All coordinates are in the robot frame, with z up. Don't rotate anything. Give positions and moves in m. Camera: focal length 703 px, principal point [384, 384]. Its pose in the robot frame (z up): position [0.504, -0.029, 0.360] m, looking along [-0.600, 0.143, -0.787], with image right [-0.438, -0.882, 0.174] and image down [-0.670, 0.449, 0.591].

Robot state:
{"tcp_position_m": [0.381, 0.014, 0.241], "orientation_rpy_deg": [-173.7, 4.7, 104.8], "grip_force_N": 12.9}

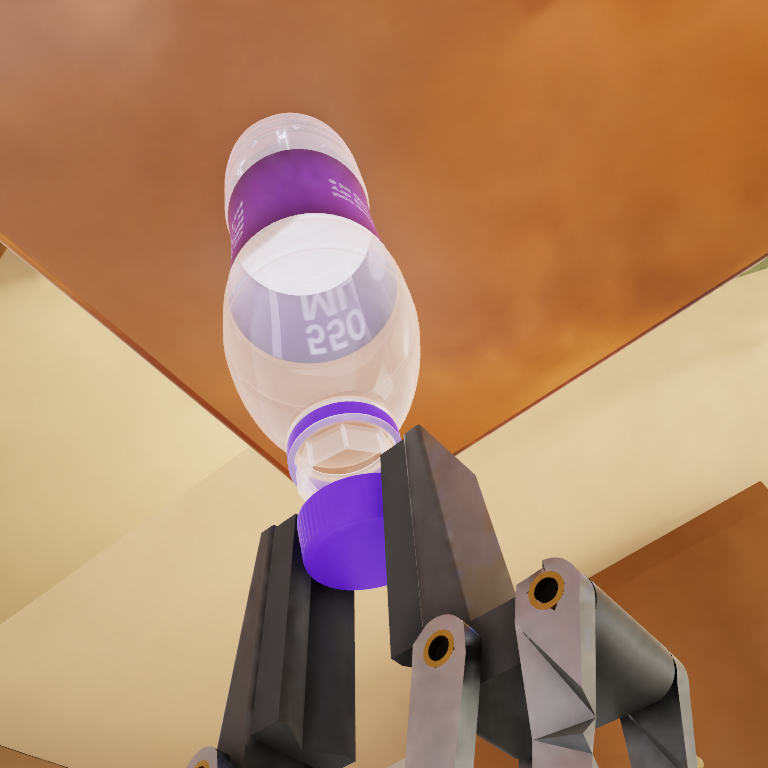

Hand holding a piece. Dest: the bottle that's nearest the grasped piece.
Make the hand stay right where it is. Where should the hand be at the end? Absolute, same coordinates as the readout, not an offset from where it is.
[0.381, 0.014, 0.241]
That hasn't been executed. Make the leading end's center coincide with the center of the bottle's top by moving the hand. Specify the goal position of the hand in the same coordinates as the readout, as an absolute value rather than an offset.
[0.382, 0.015, 0.230]
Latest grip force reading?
12.9 N
